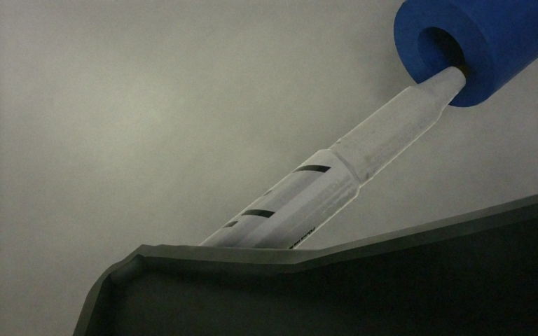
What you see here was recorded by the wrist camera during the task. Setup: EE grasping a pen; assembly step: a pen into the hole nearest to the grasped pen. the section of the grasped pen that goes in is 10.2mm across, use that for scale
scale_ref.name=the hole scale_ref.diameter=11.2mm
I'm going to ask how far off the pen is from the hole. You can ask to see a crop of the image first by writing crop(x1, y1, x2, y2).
crop(260, 0, 510, 250)
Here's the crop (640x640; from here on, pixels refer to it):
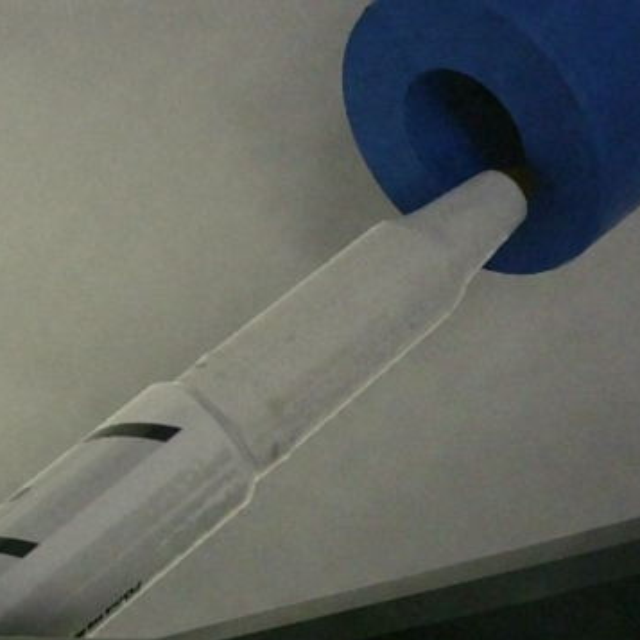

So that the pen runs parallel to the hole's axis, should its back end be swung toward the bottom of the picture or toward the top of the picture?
Up

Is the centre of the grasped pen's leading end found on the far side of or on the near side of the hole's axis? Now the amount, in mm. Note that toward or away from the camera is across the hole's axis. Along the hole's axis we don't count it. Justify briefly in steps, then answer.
Leading end at (527, 176), hole at (462, 137)
Gap along the axis ≈ 0.1 mm
Pushed straight in, it lands at (528, 175)
Its miss has a component of 28.8 px to the near side
Scale that way ≈ 9.15 px/mm
Offset = 28.8 / 9.15 = 3.1 mm
Answer: Near side, 3.1 mm

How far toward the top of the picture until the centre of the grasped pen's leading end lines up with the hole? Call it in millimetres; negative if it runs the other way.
5.1

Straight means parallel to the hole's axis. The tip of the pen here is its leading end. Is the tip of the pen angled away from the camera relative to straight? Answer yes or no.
no

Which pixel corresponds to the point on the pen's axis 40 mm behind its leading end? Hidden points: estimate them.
(108, 518)

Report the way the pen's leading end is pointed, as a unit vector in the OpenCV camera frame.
[0.76, -0.60, 0.23]

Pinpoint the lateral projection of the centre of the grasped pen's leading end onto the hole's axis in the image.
(461, 138)

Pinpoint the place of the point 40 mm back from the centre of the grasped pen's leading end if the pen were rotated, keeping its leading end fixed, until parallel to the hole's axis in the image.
(112, 496)
